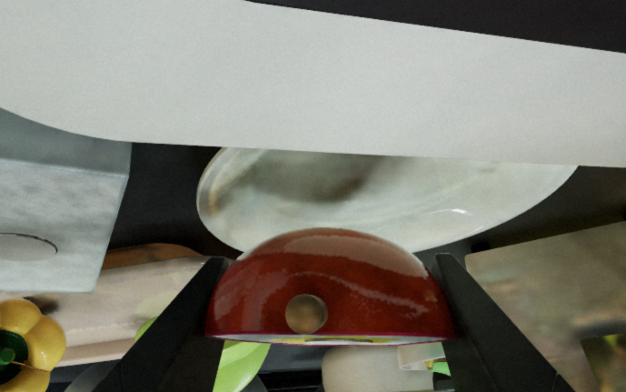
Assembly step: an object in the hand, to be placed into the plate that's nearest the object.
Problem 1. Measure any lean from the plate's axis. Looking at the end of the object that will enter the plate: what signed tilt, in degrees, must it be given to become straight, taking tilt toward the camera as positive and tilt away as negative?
-5°
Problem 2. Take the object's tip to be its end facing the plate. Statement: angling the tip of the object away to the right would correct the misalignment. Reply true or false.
false
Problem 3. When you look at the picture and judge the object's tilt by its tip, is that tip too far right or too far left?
The tip is too far right.
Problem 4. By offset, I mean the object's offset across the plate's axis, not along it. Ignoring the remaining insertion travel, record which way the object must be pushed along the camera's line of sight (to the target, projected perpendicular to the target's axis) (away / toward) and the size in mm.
Away, 6.6 mm
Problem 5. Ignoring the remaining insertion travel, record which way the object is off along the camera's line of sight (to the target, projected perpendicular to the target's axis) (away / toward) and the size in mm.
Toward, 6.6 mm
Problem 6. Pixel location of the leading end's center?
(326, 233)
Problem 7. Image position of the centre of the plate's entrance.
(380, 202)
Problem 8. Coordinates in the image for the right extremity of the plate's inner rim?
(564, 168)
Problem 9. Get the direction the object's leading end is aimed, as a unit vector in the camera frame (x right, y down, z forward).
[0.02, -0.92, 0.40]
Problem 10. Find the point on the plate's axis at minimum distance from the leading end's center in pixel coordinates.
(387, 231)
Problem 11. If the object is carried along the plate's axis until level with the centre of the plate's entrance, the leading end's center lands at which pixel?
(321, 202)
